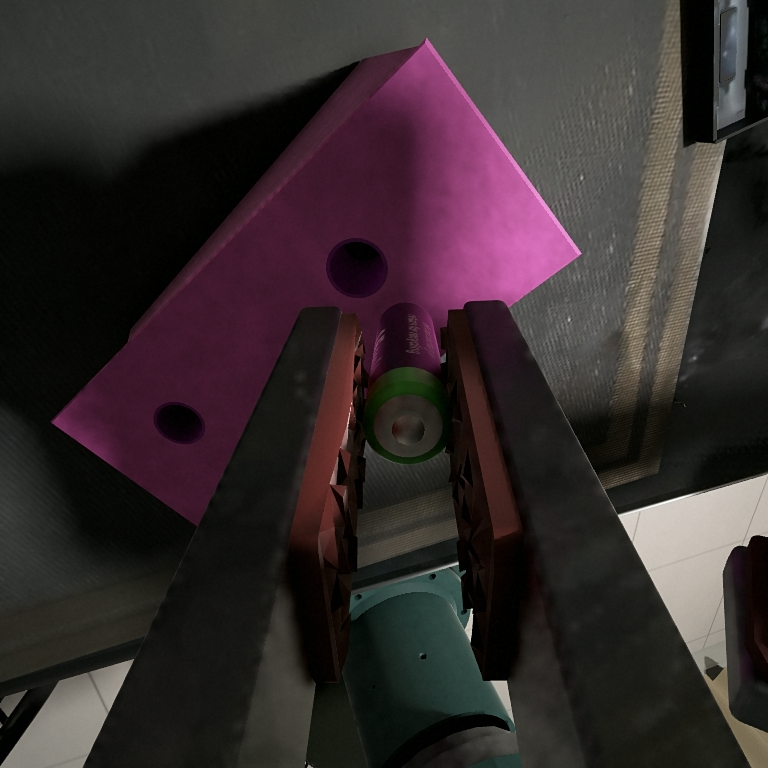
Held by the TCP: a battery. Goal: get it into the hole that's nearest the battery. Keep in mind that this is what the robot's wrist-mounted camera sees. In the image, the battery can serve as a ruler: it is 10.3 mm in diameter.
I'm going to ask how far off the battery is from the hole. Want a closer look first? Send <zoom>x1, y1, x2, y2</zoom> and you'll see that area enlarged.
<zoom>270, 200, 580, 510</zoom>
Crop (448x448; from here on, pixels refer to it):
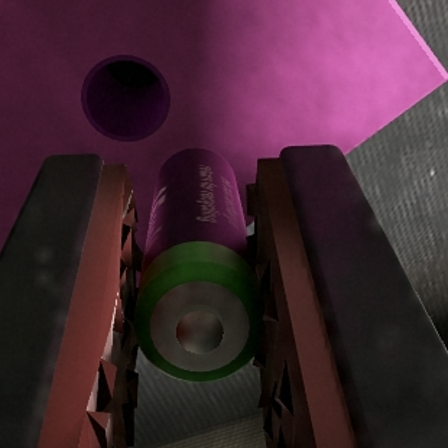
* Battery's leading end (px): (195, 186)
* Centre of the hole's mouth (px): (125, 99)
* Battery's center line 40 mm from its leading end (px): (199, 310)
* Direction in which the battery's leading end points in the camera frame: [0.03, -0.35, 0.94]
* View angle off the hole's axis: 19.3°
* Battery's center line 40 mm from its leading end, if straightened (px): (193, 384)
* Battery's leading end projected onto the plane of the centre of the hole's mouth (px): (197, 102)
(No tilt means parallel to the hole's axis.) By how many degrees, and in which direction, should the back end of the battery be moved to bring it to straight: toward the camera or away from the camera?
10.2°, away from the camera
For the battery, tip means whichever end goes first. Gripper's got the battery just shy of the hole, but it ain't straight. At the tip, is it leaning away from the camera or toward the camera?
Away
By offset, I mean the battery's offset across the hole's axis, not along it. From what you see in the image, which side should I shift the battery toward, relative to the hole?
The left
